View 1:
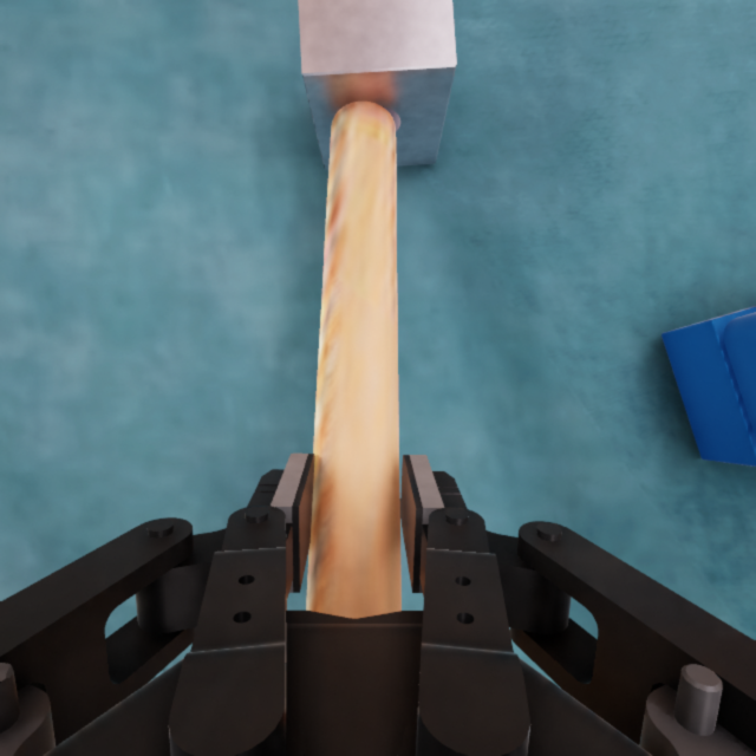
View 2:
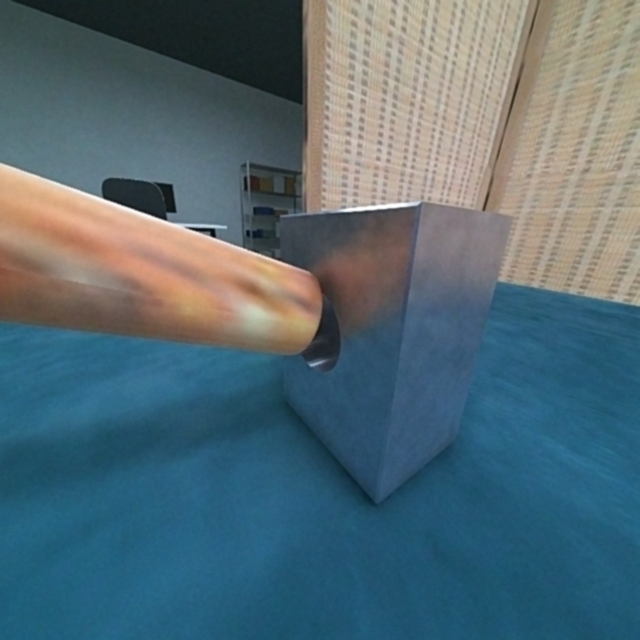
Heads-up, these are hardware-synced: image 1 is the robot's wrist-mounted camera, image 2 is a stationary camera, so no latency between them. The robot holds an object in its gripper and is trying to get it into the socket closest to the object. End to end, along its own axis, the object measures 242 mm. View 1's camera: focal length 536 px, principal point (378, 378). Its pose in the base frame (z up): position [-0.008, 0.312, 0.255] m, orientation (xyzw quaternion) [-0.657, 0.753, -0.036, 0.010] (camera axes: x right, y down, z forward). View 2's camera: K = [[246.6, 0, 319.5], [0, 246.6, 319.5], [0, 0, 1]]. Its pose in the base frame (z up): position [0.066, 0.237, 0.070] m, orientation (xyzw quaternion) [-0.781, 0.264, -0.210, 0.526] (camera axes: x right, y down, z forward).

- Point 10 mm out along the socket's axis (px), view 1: (368, 147)
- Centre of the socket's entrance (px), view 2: (312, 330)
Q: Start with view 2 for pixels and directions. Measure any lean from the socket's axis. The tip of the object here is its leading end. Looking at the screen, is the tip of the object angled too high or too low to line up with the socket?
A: Too low
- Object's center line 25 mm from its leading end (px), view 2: (213, 294)
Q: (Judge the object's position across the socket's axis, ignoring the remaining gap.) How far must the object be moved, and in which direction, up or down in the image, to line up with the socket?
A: 5.9 mm down
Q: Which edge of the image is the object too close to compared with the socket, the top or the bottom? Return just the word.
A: top
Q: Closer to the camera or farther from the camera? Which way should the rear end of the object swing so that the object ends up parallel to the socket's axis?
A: Farther
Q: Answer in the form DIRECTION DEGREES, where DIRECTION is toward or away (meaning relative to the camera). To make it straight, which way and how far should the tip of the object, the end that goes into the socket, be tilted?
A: toward 5
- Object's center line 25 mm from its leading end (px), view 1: (362, 174)
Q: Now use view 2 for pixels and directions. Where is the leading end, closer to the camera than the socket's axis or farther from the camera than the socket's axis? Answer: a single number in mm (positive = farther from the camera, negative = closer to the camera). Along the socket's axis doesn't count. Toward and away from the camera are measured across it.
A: -0.7
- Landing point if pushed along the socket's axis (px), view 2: (310, 311)
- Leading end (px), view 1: (363, 127)
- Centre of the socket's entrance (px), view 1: (367, 124)
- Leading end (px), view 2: (298, 314)
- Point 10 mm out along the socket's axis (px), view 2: (284, 336)
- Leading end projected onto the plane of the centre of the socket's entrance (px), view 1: (362, 117)
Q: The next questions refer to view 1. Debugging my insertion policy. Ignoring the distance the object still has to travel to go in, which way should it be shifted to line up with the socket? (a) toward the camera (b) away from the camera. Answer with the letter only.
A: b
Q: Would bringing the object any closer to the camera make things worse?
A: Yes
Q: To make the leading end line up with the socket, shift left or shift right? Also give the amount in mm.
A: 1.7 mm right
